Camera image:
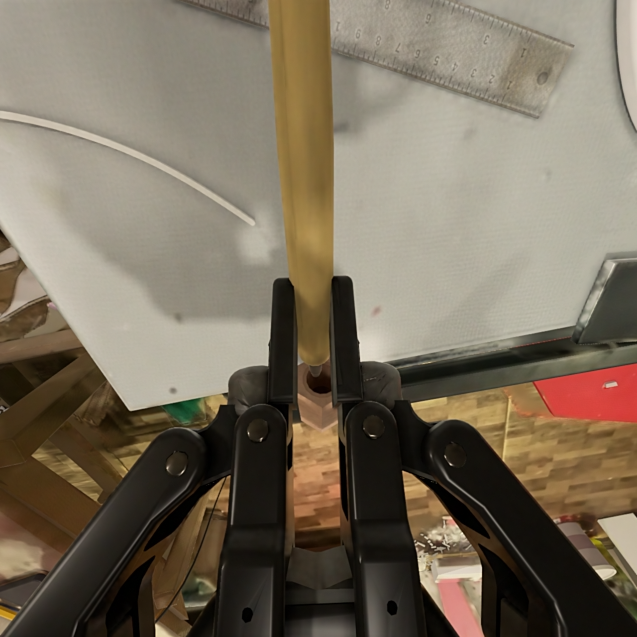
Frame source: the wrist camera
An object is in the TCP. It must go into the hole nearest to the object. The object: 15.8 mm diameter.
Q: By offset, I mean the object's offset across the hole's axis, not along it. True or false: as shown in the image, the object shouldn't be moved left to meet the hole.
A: True
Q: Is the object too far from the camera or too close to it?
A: Too close to the camera, by 2.4 mm.
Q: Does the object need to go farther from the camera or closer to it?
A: Farther from the camera, by 2.4 mm.
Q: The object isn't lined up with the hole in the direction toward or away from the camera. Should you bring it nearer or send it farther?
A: Farther
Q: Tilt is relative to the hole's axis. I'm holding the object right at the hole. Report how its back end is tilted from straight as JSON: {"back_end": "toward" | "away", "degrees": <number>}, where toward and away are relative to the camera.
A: {"back_end": "away", "degrees": 4.1}
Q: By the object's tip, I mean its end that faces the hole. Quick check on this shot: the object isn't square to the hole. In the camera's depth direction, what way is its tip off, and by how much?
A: Toward the camera, 4.1°
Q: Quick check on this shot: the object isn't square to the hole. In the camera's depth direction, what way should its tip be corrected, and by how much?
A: Away from the camera, 4.1°
